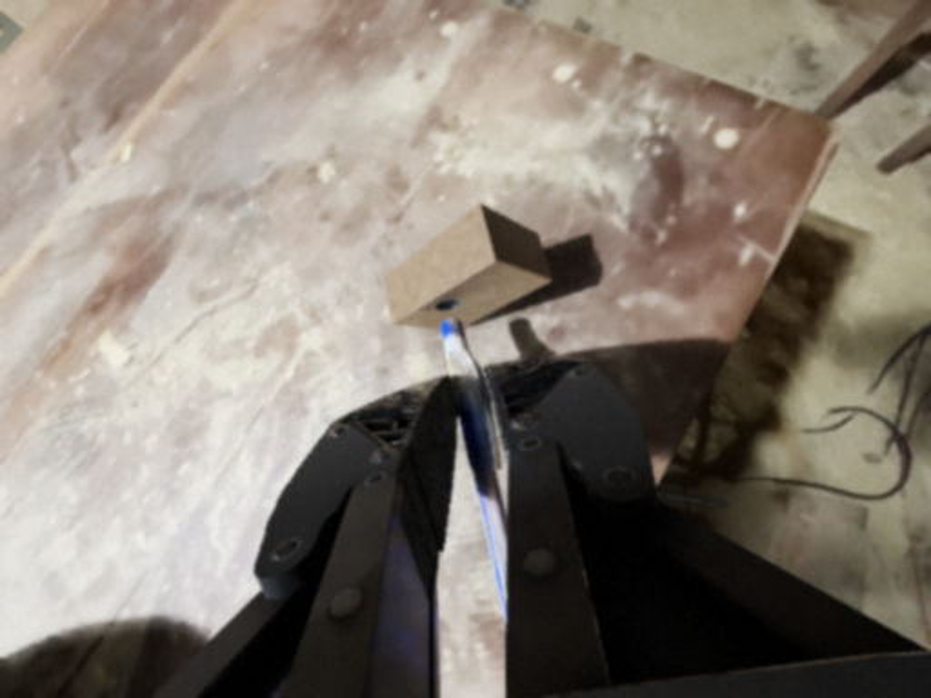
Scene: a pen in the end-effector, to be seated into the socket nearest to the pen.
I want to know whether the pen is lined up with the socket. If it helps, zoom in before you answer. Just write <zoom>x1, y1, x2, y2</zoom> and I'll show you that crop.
<zoom>360, 240, 550, 430</zoom>
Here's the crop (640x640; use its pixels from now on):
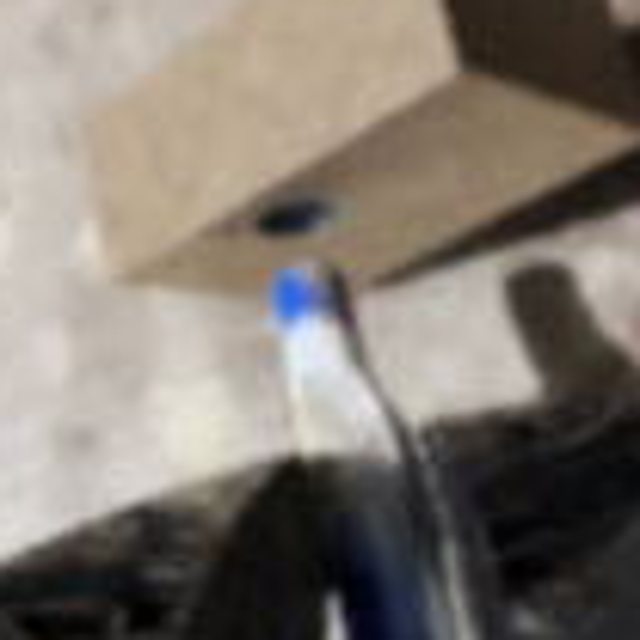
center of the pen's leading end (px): (307, 270)
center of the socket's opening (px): (297, 219)
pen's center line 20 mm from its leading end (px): (339, 416)
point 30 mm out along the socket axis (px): (352, 455)
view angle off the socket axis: 69 degrees
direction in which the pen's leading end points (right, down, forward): [-0.20, -0.88, 0.43]
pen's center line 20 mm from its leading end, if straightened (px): (344, 426)
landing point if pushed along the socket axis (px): (297, 225)

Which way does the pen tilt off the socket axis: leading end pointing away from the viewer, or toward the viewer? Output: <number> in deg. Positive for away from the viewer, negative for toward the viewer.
+11
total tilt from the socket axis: 11 degrees
